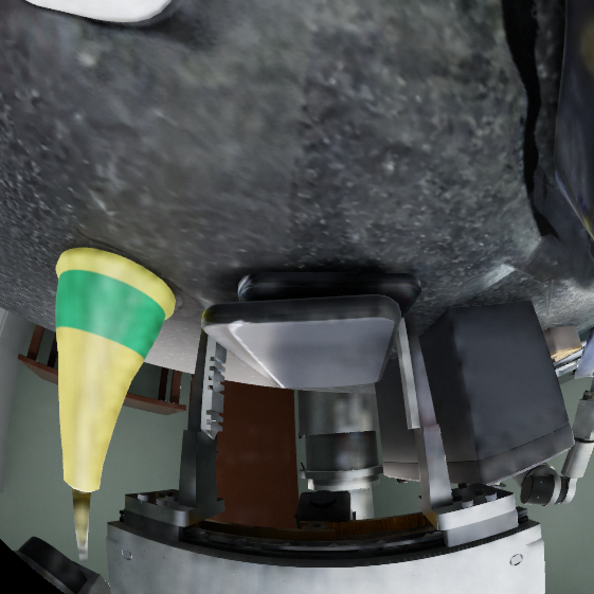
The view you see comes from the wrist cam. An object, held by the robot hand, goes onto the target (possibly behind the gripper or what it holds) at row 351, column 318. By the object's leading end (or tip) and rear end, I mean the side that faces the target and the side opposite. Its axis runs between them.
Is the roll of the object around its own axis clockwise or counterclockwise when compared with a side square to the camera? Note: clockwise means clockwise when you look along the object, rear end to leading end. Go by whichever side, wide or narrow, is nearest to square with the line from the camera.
counterclockwise

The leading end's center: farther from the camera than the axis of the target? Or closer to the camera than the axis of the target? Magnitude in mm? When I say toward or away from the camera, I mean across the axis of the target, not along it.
closer, 12.6 mm

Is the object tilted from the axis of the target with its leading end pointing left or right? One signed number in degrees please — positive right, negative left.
+1

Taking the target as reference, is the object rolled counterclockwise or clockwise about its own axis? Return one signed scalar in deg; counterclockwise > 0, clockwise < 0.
+12

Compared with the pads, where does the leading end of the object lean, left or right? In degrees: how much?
0°

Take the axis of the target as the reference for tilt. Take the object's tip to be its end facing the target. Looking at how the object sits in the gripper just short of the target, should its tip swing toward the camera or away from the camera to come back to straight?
Its tip should swing 2° away from the camera.

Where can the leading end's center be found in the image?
[317, 351]

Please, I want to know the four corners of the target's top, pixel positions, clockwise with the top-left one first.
[240, 289], [424, 290], [355, 376], [264, 377]

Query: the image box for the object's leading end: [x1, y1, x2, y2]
[196, 287, 398, 377]

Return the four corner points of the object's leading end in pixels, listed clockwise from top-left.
[196, 299], [398, 287], [377, 371], [281, 377]

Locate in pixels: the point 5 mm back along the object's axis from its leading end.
[317, 360]

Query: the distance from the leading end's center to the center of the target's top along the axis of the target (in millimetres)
4.0 mm

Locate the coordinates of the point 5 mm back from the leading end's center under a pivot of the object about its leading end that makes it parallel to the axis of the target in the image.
[317, 360]

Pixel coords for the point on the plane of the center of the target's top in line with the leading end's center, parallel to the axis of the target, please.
[317, 344]

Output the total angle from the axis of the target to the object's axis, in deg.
2°
